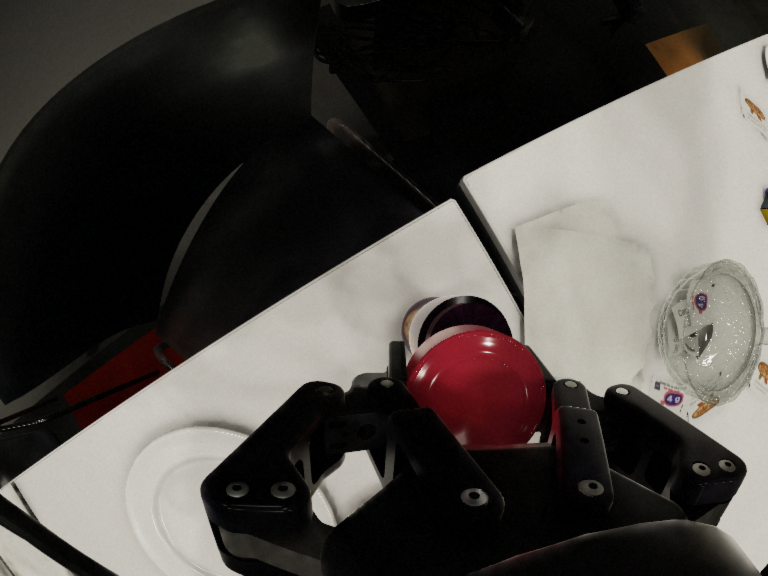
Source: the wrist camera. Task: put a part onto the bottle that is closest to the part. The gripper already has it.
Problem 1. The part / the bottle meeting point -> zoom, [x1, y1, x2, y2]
[310, 260, 590, 540]
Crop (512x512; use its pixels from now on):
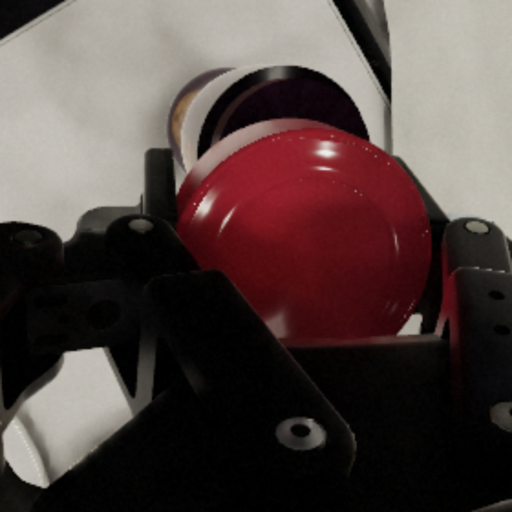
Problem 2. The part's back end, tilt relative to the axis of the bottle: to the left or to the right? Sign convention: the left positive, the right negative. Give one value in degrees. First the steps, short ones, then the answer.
Leading end at (285, 234)
20 mm back along its center line: (305, 261)
If it were straight, that would be at (312, 258)
The difference has a component of 6.9 px to the left
At about 5.18 px/mm, that's 6.9 / 5.18 = 1.3 mm
Its back end leans asin(1.3 / 20) = 4° that way, so its leading end points to the right
So: +4
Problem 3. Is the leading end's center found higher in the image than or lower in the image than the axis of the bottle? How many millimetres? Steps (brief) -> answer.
Leading end at (285, 234), bottle at (296, 159)
Gap along the axis ≈ 35.3 mm
Pushed straight on, it lands at (251, 205)
Its miss has a component of 44.3 px toward the bottom of the picture
Scale that way ≈ 3.81 px/mm
Offset = 44.3 / 3.81 = 11.6 mm
So: 11.6 mm lower
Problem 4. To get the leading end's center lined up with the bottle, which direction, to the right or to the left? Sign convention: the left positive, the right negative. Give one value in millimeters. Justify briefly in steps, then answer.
Leading end at (285, 234), bottle at (296, 159)
Gap along the axis ≈ 35.3 mm
Pushed straight on, it lands at (251, 205)
Its miss has a component of 44.2 px to the left
Scale that way ≈ 3.75 px/mm
Offset = 44.2 / 3.75 = 11.8 mm
So: -11.8
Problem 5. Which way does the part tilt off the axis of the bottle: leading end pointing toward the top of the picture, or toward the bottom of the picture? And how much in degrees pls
2° up
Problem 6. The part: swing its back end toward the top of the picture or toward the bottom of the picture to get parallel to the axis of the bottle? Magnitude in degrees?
2° up
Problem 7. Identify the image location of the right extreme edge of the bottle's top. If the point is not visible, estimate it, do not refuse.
(372, 156)
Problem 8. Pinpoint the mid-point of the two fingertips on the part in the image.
(270, 185)
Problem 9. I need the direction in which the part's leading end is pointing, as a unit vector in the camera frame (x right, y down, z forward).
[0.02, 0.00, 1.00]
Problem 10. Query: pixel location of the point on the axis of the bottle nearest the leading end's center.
(340, 178)
